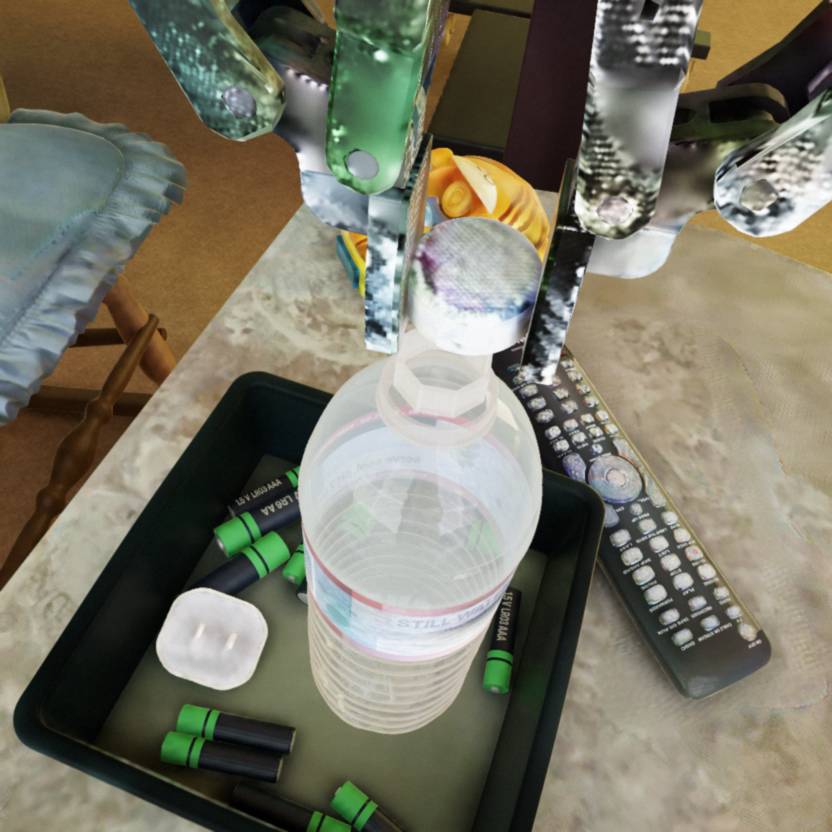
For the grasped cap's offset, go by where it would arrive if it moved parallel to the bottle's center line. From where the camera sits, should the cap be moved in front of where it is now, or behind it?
in front

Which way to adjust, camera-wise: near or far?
Near.

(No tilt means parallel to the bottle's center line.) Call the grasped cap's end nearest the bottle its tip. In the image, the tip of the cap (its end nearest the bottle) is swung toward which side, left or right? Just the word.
right

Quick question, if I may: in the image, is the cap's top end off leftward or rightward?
It is off 2° leftward.

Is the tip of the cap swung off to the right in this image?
Yes.

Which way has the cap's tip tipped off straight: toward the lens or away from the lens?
Away from the lens, by 10°.

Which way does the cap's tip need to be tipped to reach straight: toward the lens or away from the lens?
Toward the lens, by 10°.

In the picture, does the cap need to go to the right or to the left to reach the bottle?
It needs to go to the left.
